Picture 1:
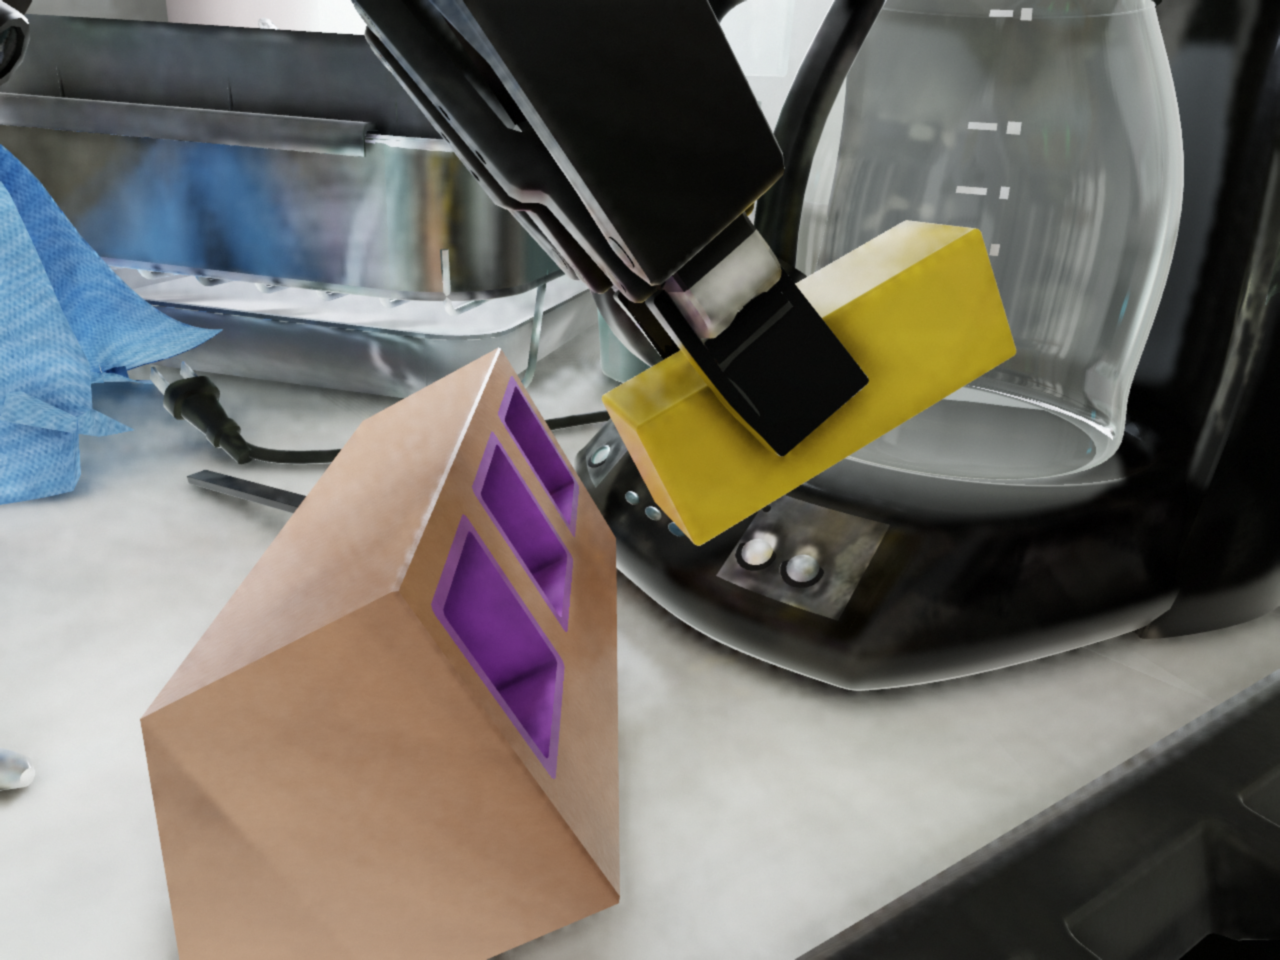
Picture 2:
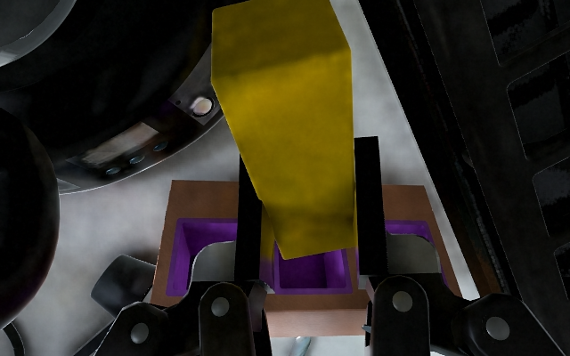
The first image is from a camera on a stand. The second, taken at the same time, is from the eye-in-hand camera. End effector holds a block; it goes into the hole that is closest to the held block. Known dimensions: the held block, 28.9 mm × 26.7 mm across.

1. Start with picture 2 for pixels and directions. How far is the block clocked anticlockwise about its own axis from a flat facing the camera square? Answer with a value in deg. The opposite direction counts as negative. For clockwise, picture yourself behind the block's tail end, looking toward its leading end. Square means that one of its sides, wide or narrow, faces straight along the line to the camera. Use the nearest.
-1

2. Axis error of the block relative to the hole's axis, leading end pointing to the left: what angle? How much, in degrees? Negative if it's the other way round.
-15

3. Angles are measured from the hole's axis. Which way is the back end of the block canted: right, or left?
It's canted left.

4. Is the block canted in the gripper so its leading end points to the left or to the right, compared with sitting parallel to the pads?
right

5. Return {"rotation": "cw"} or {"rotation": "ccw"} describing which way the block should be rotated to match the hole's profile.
{"rotation": "cw"}

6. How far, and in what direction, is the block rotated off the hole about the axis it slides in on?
4 degrees counterclockwise

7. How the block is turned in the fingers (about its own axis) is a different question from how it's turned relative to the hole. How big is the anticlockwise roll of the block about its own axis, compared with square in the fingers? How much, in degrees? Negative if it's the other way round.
9

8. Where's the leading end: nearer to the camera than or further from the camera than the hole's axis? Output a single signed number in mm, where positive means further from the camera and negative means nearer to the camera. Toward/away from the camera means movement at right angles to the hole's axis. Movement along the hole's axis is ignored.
0.4
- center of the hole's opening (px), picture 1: [527, 527]
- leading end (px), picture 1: [646, 470]
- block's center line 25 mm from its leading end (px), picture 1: [749, 409]
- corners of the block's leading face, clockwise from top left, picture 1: [598, 395], [635, 429], [697, 549], [655, 504]
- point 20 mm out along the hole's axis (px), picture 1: [613, 484]
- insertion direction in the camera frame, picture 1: [-0.88, 0.44, 0.16]
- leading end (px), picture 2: [313, 220]
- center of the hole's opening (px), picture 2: [310, 254]
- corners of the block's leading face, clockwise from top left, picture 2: [275, 196], [339, 183], [357, 247], [283, 261]
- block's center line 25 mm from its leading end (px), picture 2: [304, 180]
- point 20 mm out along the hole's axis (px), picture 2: [318, 232]
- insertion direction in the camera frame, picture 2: [-0.10, 0.60, 0.79]
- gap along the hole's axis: 26.8 mm
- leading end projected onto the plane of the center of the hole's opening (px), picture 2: [303, 250]
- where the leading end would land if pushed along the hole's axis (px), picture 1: [533, 527]
